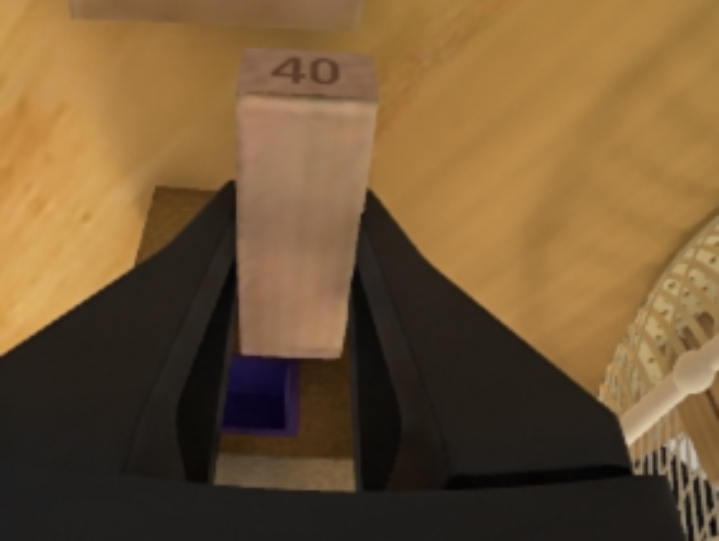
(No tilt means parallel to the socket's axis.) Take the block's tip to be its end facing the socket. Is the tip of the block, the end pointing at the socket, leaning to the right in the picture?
Yes
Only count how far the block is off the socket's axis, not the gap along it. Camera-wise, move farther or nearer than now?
Nearer
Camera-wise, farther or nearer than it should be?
Farther
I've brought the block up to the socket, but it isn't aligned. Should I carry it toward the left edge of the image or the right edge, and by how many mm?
The left edge, 12.9 mm
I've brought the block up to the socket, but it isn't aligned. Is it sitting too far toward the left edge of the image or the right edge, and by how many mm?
The right edge, 12.9 mm
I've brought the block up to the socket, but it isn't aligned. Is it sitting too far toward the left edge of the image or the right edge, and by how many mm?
The right edge, 12.9 mm
